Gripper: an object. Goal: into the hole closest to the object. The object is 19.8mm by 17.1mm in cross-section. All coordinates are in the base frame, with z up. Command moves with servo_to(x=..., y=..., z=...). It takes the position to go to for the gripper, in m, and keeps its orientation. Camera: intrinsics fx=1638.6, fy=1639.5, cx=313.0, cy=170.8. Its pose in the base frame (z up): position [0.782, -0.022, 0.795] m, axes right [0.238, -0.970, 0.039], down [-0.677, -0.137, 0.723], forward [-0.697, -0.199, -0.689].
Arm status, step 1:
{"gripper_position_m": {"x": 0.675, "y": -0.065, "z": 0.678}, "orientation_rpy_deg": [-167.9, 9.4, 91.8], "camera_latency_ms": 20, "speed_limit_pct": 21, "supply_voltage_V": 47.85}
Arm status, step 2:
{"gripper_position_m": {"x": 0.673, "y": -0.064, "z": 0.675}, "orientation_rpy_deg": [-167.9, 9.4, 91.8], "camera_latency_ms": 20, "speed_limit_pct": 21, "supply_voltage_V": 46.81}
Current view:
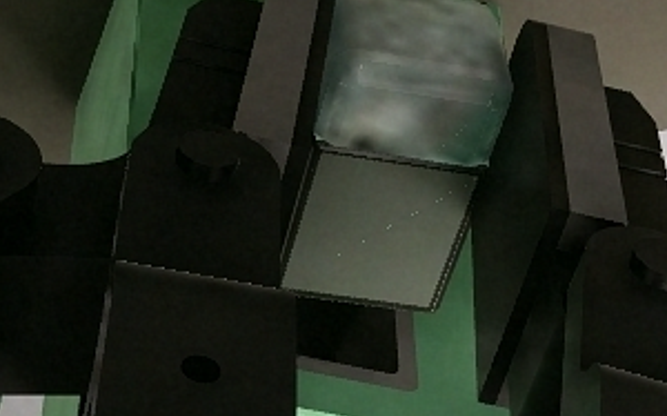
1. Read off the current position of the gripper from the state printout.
{"x": 0.673, "y": -0.064, "z": 0.675}

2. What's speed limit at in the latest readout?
21%

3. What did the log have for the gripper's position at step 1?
{"x": 0.675, "y": -0.065, "z": 0.678}

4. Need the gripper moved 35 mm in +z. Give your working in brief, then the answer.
Now at {"x": 0.673, "y": -0.064, "z": 0.675}
Move by {"x": 0.000, "y": 0.000, "z": 0.035}
x: 0.673 + 0.000 = 0.673
y: -0.064 + 0.000 = -0.064
z: 0.675 + 0.035 = 0.710
Answer: servo_to(x=0.673, y=-0.064, z=0.710)

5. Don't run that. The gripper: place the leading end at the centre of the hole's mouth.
servo_to(x=0.667, y=-0.061, z=0.676)
